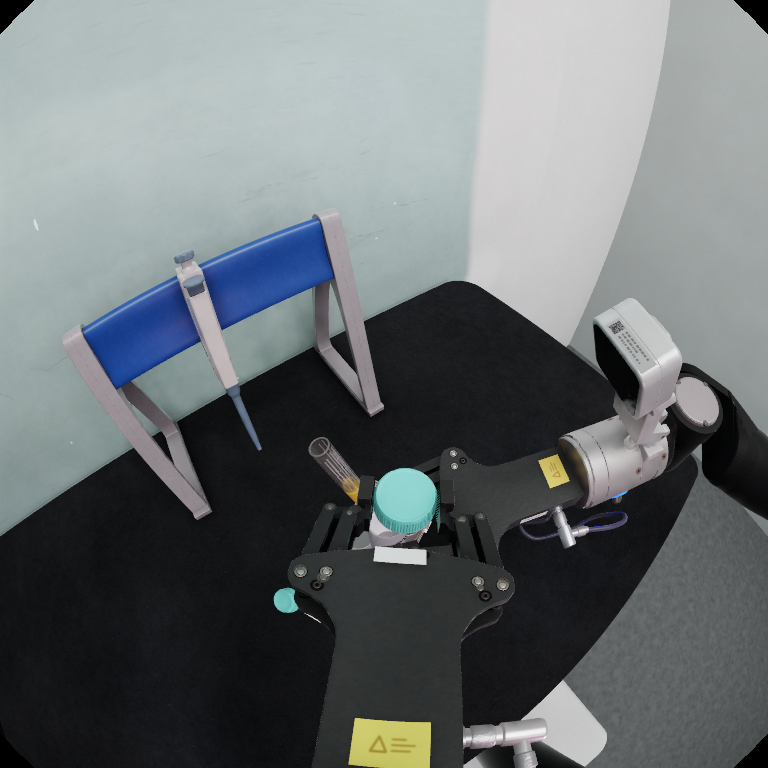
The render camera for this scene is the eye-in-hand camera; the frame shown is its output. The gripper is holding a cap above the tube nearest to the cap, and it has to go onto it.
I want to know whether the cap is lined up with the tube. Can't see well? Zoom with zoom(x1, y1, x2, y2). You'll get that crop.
zoom(330, 450, 470, 590)
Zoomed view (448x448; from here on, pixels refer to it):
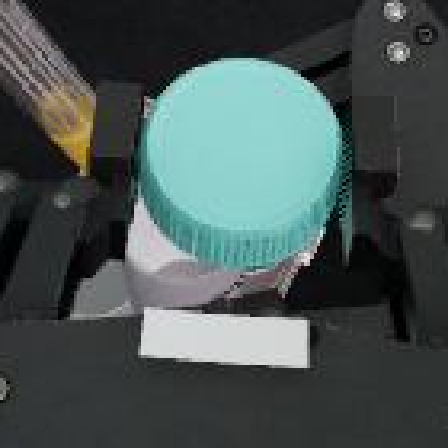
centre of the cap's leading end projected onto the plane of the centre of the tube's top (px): (233, 220)

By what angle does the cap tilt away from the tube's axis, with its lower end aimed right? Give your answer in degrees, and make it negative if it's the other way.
0
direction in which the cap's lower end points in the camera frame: [0.00, 0.66, 0.75]

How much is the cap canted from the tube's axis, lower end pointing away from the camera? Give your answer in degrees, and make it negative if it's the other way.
-3
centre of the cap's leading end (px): (239, 174)

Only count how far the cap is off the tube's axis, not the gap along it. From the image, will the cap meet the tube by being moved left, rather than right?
Yes

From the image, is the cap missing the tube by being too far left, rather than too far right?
No
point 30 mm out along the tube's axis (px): (182, 162)
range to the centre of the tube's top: 22.6 cm
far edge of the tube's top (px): (187, 148)

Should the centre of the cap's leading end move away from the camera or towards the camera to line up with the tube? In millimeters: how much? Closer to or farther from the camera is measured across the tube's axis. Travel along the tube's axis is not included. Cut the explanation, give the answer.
away, 1 mm
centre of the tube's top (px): (183, 215)
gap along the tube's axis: 27 mm
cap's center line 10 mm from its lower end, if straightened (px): (241, 154)
